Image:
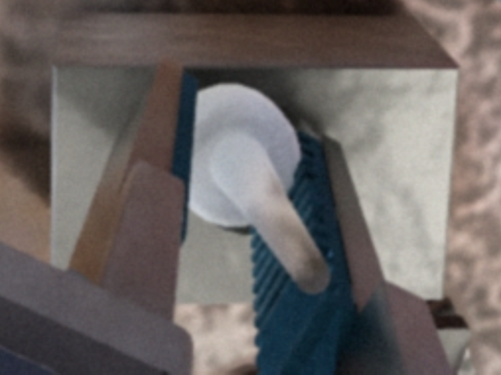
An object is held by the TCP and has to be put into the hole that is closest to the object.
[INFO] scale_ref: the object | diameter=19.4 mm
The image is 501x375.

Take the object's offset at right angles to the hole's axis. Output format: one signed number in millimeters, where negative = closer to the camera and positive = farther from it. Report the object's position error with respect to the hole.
-6
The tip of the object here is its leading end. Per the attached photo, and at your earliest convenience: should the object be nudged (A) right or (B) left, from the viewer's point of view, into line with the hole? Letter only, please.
A
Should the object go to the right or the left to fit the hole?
It should go to the right.
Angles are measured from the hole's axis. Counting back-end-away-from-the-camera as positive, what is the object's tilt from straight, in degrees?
-12 degrees
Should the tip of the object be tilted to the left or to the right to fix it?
The tip should be tilted to the right.
